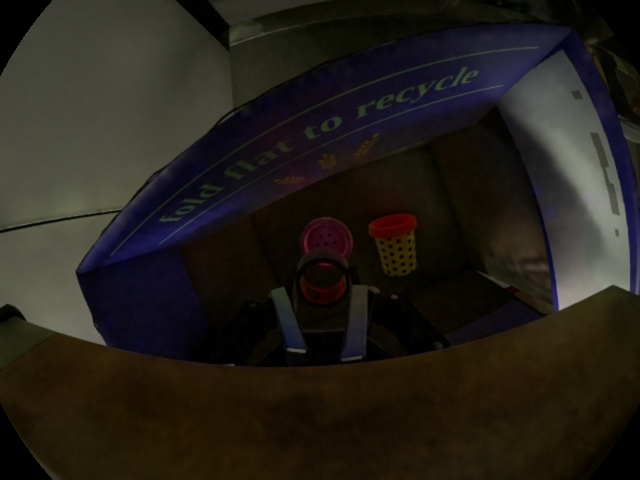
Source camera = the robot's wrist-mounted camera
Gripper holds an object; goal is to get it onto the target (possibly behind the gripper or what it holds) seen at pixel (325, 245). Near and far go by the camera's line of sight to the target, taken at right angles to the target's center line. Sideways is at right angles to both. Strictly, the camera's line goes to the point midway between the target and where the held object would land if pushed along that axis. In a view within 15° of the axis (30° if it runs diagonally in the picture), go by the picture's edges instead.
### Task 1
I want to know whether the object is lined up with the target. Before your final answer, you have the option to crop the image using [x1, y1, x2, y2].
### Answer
[250, 170, 400, 320]
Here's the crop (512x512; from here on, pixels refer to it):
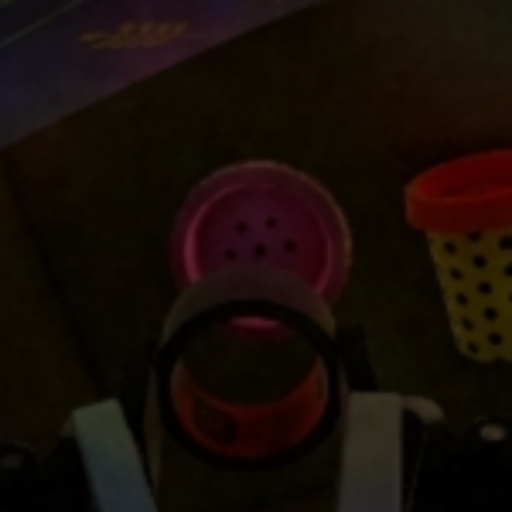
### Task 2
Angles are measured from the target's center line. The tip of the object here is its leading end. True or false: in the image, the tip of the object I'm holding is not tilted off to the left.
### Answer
False
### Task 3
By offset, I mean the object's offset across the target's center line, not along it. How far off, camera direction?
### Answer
19 mm too far from the camera.
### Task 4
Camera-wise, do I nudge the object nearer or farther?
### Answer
nearer
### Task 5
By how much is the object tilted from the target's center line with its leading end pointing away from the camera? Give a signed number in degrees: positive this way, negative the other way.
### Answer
-3
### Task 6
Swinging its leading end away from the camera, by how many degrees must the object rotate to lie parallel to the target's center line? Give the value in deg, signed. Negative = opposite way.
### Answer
3
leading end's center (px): (249, 345)
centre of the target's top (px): (257, 256)
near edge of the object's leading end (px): (285, 269)
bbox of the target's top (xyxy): [169, 167, 347, 341]
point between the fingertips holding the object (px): (249, 358)
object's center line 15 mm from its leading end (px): (249, 370)
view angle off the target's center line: 13°
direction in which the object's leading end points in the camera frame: [0.01, -0.29, 0.96]
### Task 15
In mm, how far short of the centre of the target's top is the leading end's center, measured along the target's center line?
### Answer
Can't tell exactly from nearly end-on: about 7 to 32 mm. A side view would help.
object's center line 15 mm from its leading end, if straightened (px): (242, 363)
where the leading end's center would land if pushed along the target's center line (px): (256, 328)
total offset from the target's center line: 21 mm
